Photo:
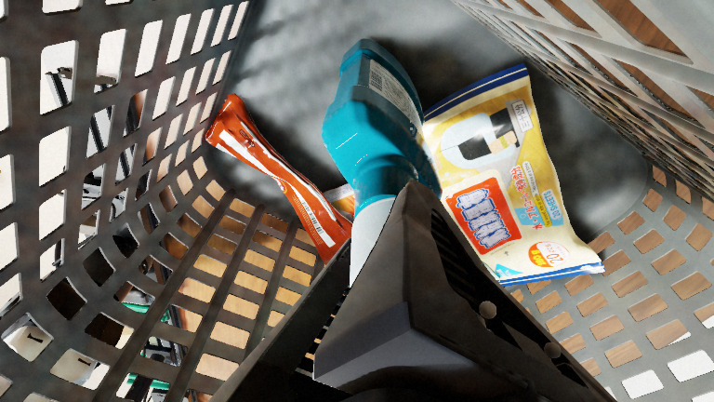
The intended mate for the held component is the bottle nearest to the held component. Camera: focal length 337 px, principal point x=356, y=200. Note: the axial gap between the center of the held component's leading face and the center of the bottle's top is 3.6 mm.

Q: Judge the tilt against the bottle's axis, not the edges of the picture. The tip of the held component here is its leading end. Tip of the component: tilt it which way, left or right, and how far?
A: 2° to the right
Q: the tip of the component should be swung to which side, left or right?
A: right
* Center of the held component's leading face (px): x=394, y=229
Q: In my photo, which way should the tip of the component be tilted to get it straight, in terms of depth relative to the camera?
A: Away from the camera
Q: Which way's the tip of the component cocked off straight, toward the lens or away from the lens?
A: Toward
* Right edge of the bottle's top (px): x=419, y=221
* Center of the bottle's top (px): x=386, y=222
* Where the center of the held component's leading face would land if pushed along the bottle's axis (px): x=394, y=222
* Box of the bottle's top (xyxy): [353, 195, 419, 245]
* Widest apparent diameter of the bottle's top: 66 px
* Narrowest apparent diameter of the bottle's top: 49 px
